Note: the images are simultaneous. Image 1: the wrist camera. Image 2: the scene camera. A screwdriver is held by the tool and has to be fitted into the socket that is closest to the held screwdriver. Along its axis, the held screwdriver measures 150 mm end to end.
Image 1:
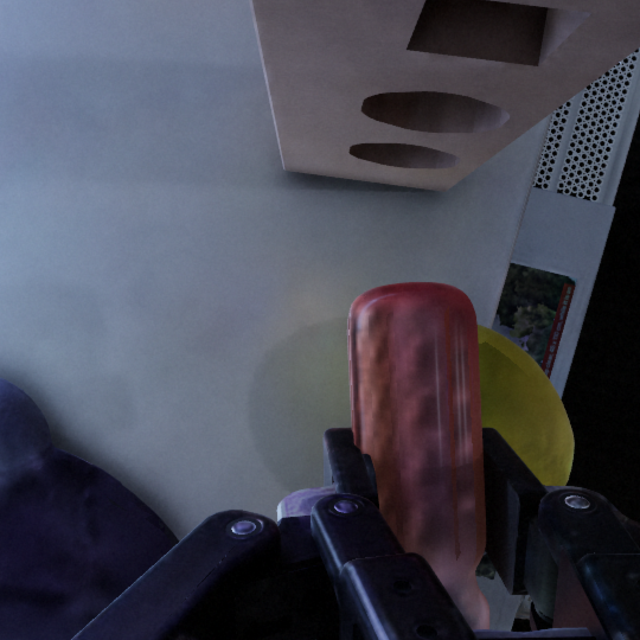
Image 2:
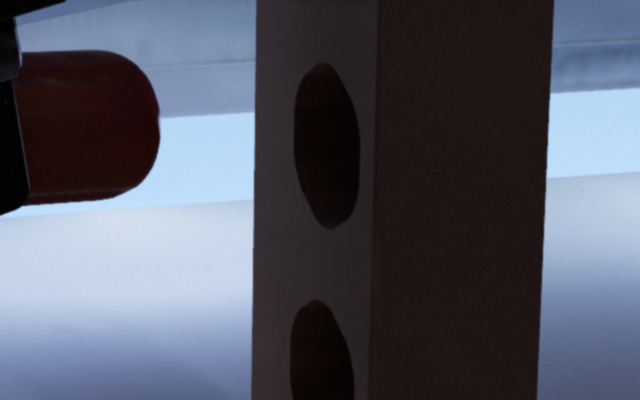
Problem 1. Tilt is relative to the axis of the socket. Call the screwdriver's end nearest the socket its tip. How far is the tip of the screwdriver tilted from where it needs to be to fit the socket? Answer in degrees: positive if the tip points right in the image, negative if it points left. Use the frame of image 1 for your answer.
-11°
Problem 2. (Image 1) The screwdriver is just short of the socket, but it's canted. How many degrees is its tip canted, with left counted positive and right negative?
+11°
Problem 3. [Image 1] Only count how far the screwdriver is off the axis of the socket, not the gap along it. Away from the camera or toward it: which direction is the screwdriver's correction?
Away from the camera.
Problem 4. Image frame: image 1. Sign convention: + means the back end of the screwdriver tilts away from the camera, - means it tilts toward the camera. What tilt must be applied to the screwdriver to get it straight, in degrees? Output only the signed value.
+2
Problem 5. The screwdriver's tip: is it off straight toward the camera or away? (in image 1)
Away, by 2°.
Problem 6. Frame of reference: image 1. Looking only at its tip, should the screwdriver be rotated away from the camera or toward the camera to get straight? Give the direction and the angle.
Toward the camera, 2°
